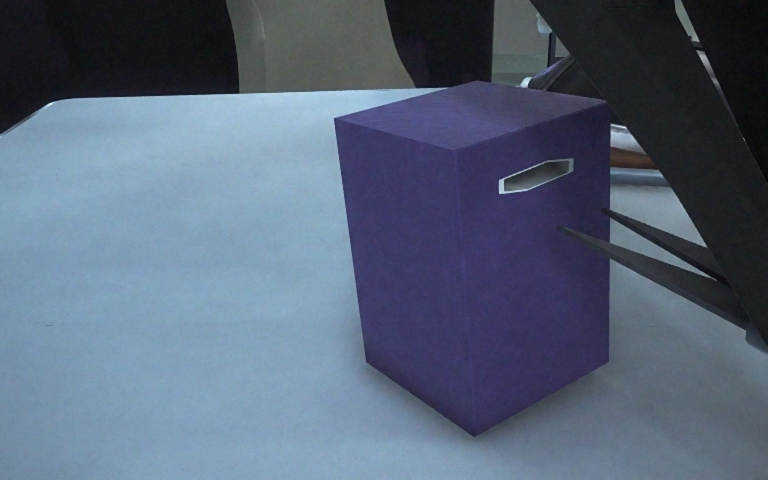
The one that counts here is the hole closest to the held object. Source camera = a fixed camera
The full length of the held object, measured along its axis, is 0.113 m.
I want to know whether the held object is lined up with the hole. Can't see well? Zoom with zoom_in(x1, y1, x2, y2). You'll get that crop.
zoom_in(378, 20, 768, 410)
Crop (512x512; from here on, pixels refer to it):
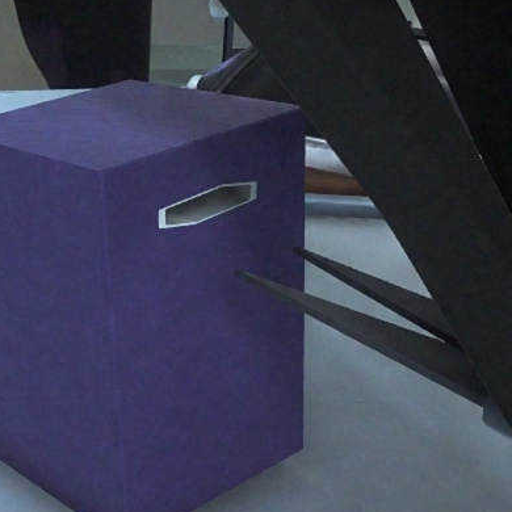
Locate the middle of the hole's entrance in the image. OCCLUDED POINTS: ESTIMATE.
(209, 204)
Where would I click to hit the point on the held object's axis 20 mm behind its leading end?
(376, 311)
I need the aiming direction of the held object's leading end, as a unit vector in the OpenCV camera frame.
[-0.58, -0.37, 0.73]
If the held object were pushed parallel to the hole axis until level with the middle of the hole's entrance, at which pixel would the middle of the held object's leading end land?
(235, 251)
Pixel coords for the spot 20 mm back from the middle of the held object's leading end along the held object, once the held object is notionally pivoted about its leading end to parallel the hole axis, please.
(377, 295)
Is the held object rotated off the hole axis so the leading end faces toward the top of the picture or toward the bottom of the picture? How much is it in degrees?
6.0° up
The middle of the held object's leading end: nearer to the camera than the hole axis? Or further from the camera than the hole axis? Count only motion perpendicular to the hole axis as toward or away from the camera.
further
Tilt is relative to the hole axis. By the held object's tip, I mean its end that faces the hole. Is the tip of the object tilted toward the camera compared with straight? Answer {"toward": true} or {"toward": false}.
{"toward": true}
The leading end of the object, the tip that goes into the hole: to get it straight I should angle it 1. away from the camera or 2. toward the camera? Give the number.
1
